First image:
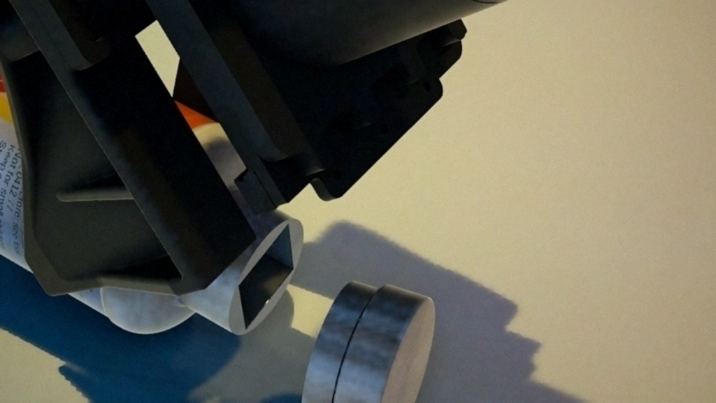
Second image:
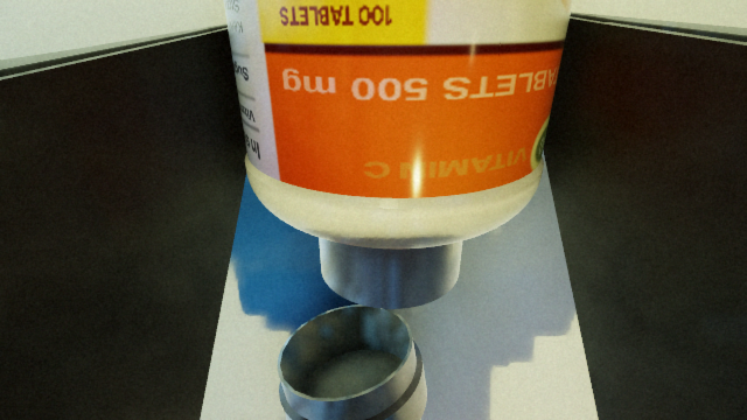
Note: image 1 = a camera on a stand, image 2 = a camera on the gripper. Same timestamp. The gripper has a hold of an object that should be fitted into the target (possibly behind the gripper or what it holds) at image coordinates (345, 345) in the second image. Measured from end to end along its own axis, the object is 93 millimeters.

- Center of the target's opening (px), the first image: (332,354)
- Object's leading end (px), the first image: (267,277)
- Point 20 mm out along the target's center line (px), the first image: (255,329)
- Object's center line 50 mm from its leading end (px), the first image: (106,187)
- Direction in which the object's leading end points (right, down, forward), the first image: [0.84, 0.44, -0.33]
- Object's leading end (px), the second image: (389,263)
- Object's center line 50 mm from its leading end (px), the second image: (394,27)
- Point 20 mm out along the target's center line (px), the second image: (329,280)
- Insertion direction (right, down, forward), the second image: [0.17, 0.92, 0.34]
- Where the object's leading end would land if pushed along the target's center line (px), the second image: (404,345)
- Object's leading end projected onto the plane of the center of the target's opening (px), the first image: (358,306)

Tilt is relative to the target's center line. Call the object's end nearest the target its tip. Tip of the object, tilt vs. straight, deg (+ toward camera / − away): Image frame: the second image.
-7°

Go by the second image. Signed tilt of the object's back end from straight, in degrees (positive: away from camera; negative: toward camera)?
-7°

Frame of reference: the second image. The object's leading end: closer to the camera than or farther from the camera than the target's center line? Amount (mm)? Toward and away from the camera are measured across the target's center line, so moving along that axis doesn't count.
Closer, 5.6 mm

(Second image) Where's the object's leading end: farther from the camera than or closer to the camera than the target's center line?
Closer

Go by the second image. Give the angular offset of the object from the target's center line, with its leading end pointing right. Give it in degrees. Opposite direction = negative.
-9
